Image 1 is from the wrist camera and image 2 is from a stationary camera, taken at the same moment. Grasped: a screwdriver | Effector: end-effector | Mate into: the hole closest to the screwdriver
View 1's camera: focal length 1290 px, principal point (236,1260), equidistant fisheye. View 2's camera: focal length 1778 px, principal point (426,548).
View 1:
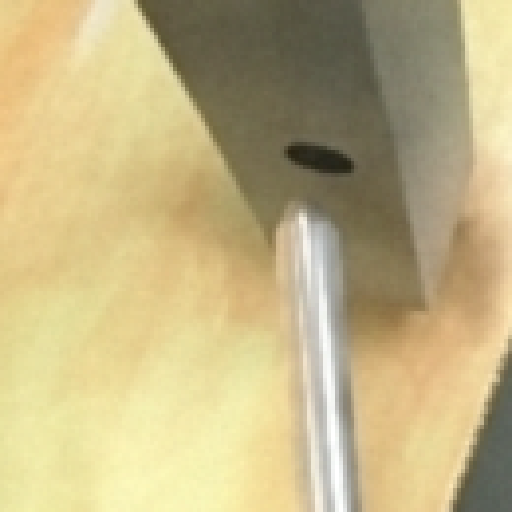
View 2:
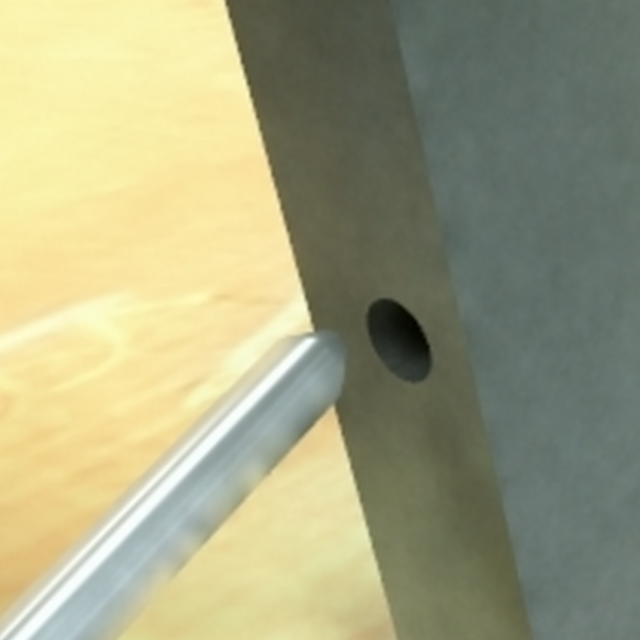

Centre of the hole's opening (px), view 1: (319,159)
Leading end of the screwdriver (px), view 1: (303,203)
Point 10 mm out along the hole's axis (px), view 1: (294,236)
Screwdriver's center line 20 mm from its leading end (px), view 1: (317,375)
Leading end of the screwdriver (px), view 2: (330,346)
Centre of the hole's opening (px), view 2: (398,341)
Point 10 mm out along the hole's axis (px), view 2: (306,395)
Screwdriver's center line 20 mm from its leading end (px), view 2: (192,488)
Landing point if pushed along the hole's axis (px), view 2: (395,309)
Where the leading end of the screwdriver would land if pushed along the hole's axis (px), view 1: (320,148)

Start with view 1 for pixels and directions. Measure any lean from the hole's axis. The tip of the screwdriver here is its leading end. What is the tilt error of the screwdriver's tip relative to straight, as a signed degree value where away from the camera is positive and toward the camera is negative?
+2°

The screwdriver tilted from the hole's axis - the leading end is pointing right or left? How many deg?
19° left

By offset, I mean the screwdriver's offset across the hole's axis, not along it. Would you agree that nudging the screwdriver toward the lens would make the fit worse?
Yes

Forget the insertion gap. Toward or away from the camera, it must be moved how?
Away from the camera

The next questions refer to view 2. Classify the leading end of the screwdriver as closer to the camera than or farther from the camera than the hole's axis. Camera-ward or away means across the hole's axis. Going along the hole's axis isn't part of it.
Closer

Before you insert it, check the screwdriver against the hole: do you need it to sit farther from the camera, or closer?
Farther
